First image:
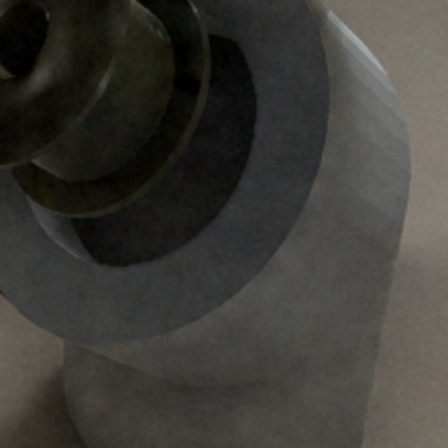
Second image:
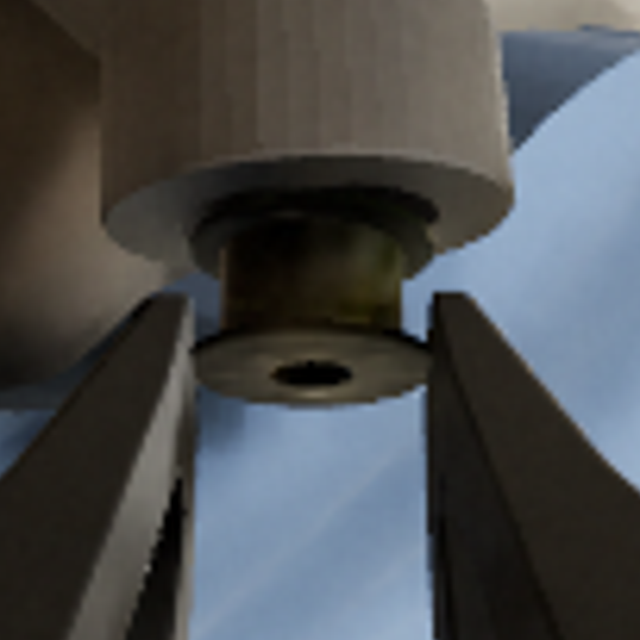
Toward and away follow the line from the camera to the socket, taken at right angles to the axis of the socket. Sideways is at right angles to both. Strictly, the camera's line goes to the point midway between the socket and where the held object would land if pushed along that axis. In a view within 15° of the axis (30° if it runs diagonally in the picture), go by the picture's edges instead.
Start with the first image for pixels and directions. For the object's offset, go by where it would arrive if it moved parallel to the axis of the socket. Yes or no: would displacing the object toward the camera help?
Yes
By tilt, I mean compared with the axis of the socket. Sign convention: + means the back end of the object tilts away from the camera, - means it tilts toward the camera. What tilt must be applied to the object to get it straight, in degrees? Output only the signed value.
-8
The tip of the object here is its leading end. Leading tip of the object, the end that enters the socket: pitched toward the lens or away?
Toward the lens
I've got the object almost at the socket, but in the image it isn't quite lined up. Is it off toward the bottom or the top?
top
